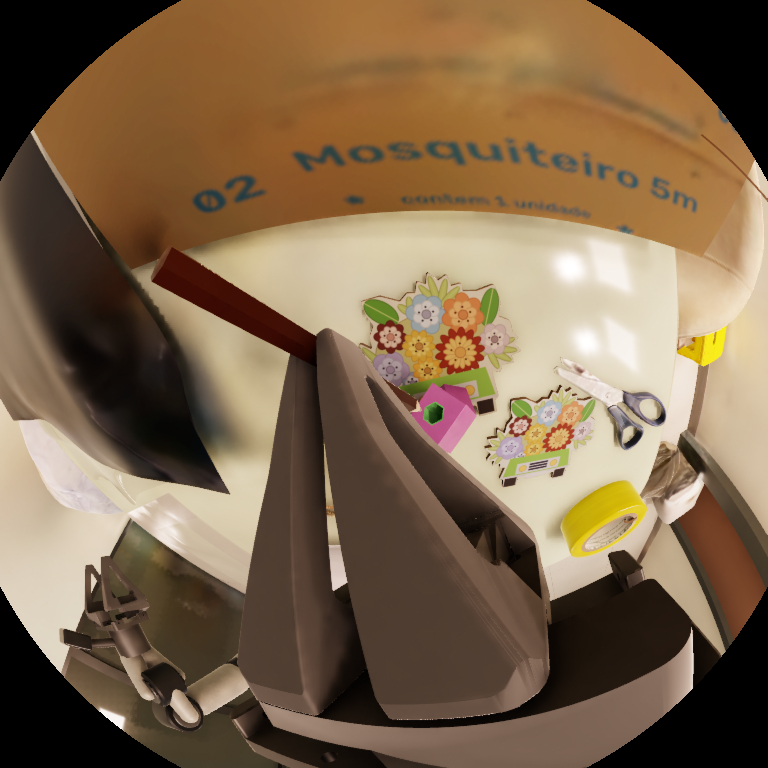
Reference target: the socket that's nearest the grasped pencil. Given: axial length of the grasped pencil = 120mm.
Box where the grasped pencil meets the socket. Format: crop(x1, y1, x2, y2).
crop(370, 370, 470, 470)
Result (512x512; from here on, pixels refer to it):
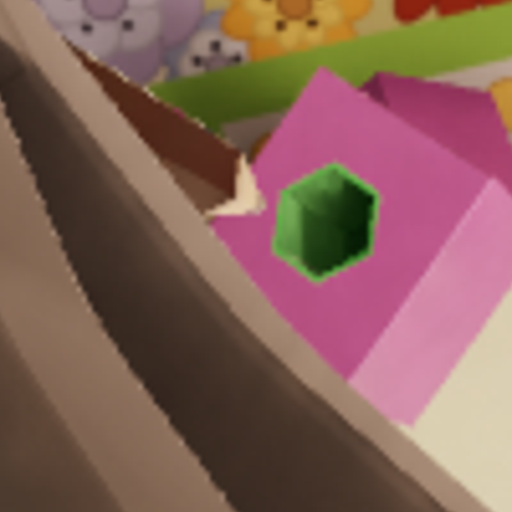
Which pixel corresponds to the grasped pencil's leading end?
(262, 207)
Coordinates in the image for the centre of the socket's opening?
(325, 222)
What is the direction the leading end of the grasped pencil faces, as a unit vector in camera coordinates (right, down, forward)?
[0.46, 0.27, 0.85]
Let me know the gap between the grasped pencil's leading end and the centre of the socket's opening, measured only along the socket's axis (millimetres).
25.2 mm
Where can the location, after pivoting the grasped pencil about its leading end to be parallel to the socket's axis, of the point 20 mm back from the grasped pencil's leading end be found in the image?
(172, 152)
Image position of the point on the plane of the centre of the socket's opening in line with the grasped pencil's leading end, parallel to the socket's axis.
(347, 259)
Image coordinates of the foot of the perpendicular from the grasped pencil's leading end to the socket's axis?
(238, 165)
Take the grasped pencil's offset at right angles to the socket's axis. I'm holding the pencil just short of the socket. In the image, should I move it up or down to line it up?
up
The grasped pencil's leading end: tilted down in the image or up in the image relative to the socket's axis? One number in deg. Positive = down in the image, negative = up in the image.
-1
